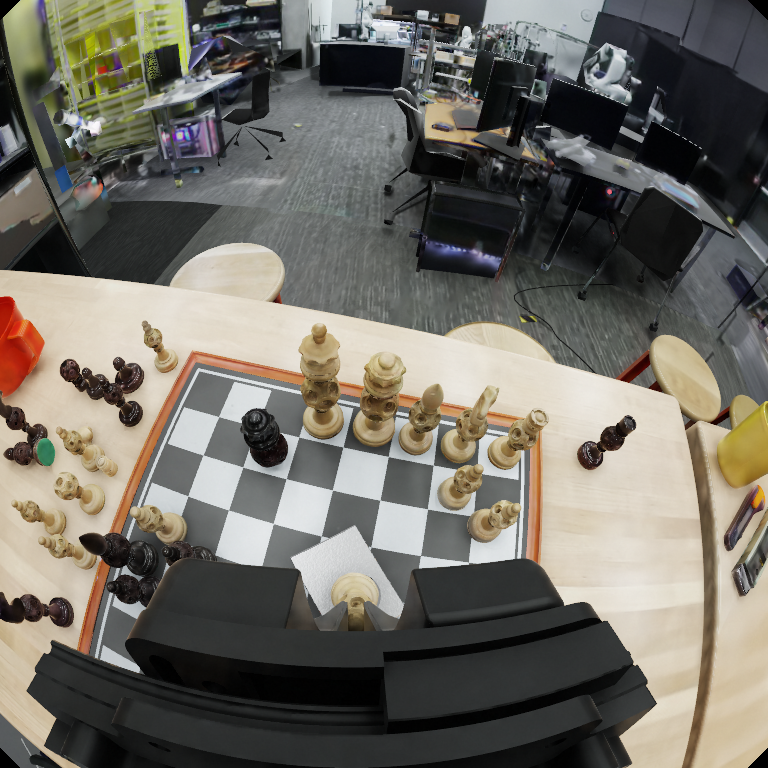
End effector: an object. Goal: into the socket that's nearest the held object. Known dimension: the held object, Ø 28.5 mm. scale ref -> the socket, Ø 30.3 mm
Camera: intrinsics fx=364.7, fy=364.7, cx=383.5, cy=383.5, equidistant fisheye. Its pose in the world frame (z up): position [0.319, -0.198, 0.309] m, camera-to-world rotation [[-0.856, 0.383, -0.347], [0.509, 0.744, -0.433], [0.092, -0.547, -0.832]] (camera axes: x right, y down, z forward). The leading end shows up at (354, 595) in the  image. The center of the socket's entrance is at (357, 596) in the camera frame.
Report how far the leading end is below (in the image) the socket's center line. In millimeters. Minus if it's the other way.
-0.7
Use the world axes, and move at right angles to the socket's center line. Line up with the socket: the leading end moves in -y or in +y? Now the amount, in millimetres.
1.5 mm +y
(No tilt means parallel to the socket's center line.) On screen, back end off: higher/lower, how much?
Lower, 12°
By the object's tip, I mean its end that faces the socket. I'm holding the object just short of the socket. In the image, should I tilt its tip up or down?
Down
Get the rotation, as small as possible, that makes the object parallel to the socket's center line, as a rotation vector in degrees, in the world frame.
[10, -6, 0]
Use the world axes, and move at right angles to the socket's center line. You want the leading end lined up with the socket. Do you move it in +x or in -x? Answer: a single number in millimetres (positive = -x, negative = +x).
1.2
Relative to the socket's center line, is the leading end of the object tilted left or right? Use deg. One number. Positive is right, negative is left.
0
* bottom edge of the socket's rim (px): (356, 619)
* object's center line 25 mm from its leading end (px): (354, 604)
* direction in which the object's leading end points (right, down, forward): [-0.09, 0.36, 0.93]
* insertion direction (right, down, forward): [-0.09, 0.55, 0.83]
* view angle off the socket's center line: 1°
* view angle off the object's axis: 12°
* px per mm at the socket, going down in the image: 1.5
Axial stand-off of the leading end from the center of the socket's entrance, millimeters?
Unclear from nearly end-on: about 0 to 22 mm. A side view would settle it.
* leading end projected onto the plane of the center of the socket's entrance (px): (354, 595)
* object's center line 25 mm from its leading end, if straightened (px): (355, 595)
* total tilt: 12°
